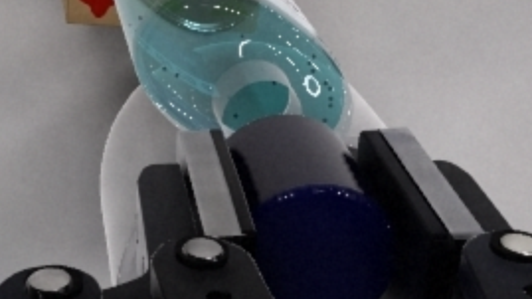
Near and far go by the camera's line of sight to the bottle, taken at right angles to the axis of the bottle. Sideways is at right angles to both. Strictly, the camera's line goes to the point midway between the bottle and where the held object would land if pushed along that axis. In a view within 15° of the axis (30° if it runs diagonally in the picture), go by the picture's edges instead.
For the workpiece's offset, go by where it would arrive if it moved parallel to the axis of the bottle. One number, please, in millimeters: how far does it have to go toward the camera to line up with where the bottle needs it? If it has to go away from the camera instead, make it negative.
-3.6 mm

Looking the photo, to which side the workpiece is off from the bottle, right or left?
Left

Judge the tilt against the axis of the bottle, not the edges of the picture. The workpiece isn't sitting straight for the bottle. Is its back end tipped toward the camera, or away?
Toward

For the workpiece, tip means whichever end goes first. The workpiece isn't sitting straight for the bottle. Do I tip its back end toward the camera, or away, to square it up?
Away

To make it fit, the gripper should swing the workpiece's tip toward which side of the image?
Left
